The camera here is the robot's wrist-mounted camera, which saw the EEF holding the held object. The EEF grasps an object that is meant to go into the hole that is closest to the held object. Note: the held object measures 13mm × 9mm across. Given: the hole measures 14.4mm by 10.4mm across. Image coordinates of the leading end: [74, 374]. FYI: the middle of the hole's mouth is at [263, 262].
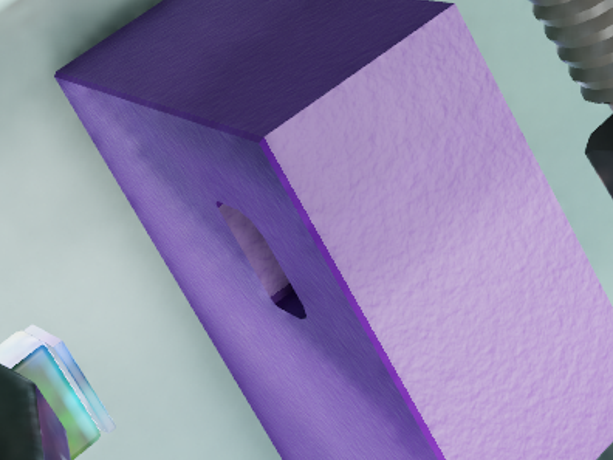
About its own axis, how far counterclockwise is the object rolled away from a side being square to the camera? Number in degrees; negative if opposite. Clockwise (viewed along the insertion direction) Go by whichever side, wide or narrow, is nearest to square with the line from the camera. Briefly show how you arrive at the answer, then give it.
Across its leading end, its midline runs from [45, 328] to [103, 420]
Square to the camera, that would run from [38, 327] to [111, 422]
So it's rolled about 25° clockwise
So: -25
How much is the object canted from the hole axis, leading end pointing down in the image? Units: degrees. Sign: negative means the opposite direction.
-3
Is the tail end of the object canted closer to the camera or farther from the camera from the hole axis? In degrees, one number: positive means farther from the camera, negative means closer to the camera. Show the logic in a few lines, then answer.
If it were straight, the object would be seen about 83° from end-on
It's seen about 79° from end-on
Its tail end leans 83 - 79 = 4° closer to the camera, so its leading end points farther from the camera
So: -4
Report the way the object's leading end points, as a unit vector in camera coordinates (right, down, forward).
[0.76, -0.56, 0.32]
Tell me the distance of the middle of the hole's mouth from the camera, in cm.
19.8 cm
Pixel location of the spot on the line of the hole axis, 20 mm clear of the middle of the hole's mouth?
[112, 370]
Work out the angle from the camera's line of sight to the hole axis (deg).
76°
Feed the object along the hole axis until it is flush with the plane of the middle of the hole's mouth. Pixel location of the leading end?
[254, 246]
